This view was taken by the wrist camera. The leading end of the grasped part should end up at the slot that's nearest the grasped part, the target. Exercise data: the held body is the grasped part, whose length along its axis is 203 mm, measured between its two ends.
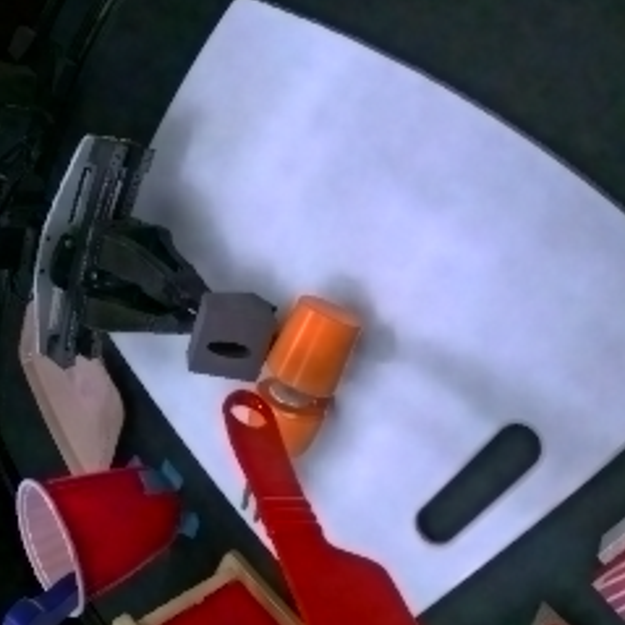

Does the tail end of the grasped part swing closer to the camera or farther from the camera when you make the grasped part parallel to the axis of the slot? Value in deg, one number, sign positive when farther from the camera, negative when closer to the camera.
-7
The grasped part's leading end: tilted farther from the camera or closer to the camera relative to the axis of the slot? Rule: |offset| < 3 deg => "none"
closer
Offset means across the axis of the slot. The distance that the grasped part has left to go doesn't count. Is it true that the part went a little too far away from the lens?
No
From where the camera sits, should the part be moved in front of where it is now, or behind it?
behind
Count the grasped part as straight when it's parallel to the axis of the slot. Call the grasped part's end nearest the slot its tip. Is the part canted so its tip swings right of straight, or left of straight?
Left
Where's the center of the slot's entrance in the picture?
[229, 349]
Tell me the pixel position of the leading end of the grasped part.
[239, 394]
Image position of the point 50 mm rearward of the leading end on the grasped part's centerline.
[276, 477]
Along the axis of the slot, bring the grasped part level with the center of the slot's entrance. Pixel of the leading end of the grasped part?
[227, 344]
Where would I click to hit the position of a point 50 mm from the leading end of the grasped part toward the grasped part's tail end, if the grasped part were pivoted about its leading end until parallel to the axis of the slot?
[260, 470]
